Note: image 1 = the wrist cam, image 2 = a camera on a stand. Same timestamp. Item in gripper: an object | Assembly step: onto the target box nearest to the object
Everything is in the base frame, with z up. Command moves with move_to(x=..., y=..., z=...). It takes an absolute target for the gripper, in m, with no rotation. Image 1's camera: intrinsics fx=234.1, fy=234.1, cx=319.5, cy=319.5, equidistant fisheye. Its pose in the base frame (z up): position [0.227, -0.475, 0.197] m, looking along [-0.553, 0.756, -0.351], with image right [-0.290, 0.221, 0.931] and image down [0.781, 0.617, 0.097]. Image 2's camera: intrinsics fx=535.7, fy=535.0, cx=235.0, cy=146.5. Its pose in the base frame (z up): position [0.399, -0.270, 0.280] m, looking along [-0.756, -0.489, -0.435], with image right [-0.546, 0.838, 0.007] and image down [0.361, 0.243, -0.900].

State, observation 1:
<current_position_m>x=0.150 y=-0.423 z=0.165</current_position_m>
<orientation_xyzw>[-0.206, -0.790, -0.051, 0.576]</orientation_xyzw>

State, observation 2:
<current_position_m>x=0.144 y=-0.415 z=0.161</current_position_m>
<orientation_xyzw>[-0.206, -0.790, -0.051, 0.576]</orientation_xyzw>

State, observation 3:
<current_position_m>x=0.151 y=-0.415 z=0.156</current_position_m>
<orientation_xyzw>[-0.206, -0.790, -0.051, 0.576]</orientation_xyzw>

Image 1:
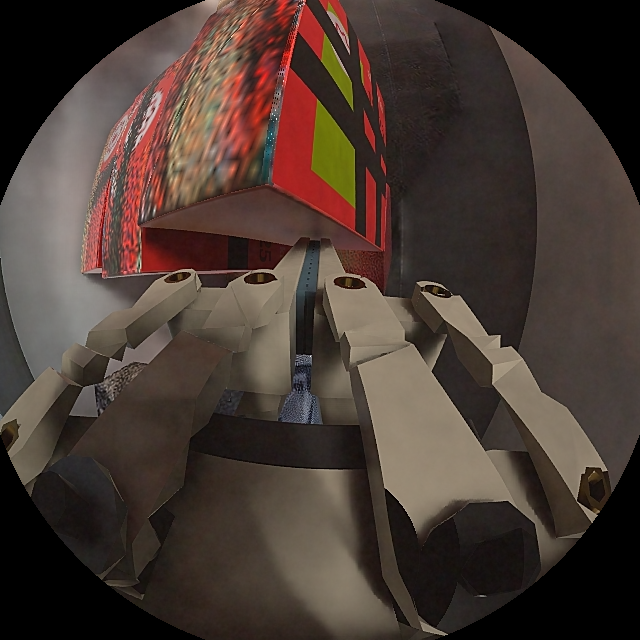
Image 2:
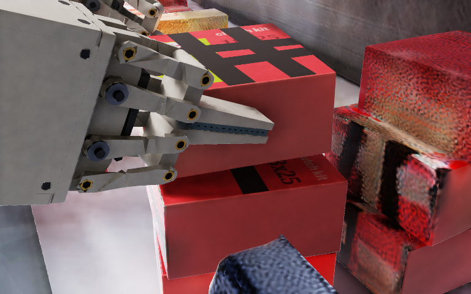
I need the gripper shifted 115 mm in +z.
move_to(x=0.151, y=-0.415, z=0.271)

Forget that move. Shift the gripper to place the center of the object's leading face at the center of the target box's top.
move_to(x=0.157, y=-0.399, z=0.144)

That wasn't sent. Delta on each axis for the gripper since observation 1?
x=0.001 y=0.008 z=-0.009

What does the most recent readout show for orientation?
[-0.206, -0.790, -0.051, 0.576]
